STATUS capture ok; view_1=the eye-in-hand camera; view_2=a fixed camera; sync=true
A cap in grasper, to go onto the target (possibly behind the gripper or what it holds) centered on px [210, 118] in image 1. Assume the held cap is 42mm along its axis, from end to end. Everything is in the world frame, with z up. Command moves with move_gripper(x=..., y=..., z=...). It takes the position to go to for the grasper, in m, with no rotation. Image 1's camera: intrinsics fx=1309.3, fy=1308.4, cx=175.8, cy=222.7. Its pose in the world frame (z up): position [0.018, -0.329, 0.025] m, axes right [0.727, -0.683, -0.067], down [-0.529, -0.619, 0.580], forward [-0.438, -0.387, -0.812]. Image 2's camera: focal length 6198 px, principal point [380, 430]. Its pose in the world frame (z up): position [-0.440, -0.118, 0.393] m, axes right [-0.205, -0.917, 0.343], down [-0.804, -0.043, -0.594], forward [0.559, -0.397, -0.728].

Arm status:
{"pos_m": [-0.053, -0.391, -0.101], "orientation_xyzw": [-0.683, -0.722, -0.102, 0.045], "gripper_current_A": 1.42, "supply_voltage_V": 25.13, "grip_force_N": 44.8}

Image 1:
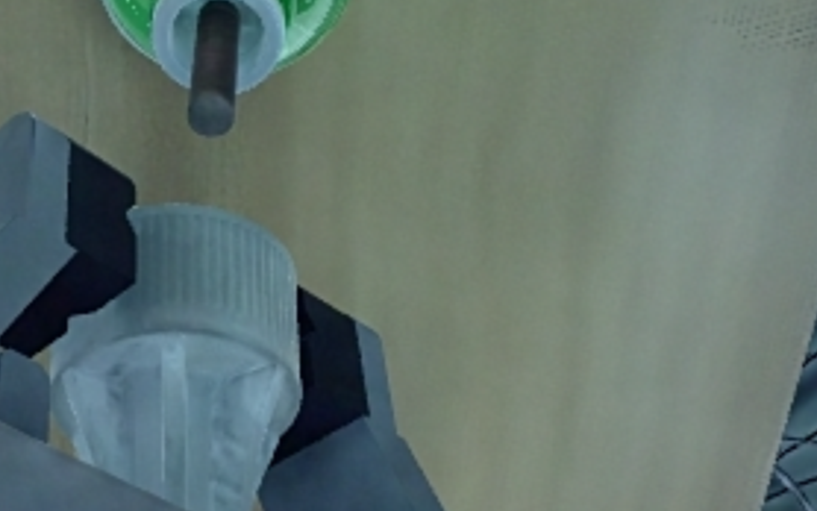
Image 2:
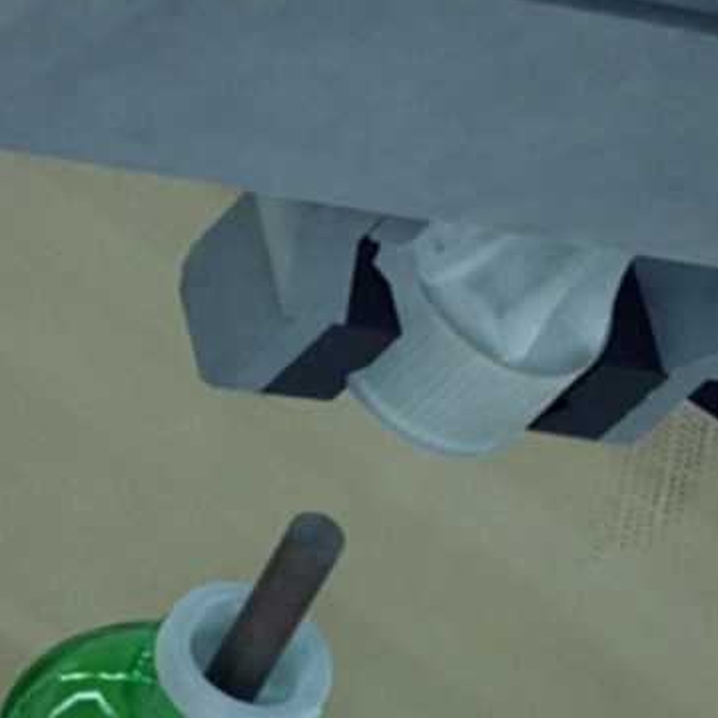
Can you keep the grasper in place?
move_gripper(x=-0.053, y=-0.391, z=-0.101)
